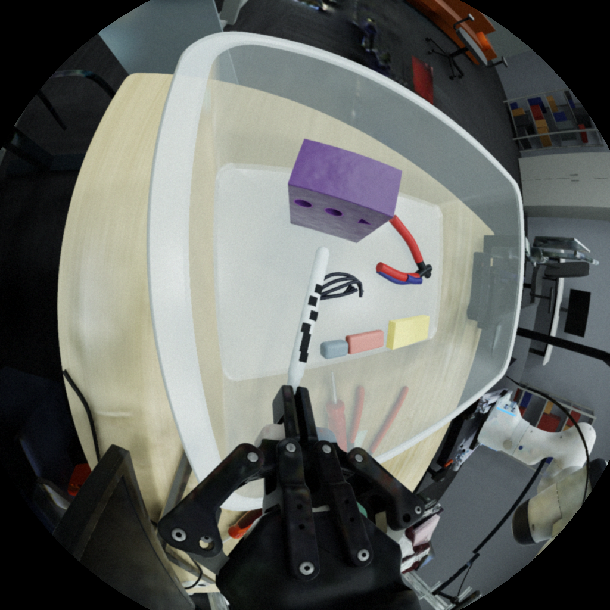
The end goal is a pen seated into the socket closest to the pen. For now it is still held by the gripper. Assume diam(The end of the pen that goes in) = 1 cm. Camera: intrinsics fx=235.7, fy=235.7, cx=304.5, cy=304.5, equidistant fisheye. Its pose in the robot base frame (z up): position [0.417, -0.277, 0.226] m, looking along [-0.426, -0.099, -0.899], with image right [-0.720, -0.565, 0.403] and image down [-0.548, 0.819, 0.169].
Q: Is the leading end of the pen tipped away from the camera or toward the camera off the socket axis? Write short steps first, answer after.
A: If it were straight, the pen would be seen about 79° from end-on
It's seen about 61° from end-on
Its rear end leans 79 - 61 = 18° toward the camera, so its leading end points away from the camera
=> away
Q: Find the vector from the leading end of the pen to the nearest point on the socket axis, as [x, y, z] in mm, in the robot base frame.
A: [0.9, 0.3, 2.1]
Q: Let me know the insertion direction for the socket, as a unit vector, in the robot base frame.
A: [0.36, -0.93, 0.00]
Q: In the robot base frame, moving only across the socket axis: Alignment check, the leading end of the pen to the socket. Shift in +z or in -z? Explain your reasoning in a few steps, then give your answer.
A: Move right ≈ 0.1 mm, along [-0.84, -0.32, 0.44]
Move away from the camera ≈ -2.3 mm, along [-0.41, -0.16, -0.90]
z: 0.1 × 0.44 + -2.3 × -0.9 = 2.1 mm
=> +z
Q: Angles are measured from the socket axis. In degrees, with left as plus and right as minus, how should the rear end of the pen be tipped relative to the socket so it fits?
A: +3°
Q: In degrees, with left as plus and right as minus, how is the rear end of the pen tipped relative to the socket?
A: -3°
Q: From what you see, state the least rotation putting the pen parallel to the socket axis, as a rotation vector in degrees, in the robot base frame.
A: [-16, -6, 5]
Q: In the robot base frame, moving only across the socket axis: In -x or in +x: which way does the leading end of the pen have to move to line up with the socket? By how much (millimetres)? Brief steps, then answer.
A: Move right ≈ 0.1 mm, along [-0.84, -0.32, 0.44]
Move away from the camera ≈ -2.3 mm, along [-0.41, -0.16, -0.90]
x: 0.1 × -0.84 + -2.3 × -0.41 = 0.9 mm
=> +x, 0.9 mm
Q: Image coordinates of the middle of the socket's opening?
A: (333, 212)
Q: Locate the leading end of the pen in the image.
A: (323, 249)
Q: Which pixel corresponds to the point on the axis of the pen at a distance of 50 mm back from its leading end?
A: (308, 316)
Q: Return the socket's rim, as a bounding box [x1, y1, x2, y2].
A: [325, 208, 342, 215]
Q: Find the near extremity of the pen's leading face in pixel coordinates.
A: (323, 246)
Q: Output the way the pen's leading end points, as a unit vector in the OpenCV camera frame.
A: [0.22, -0.94, 0.26]
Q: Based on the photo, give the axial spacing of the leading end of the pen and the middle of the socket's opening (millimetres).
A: 29.1 mm
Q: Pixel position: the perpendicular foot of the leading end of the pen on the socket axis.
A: (323, 249)
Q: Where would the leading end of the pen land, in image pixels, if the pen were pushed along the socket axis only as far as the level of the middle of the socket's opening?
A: (333, 213)
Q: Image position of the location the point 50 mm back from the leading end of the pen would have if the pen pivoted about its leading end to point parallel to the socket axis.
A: (304, 316)
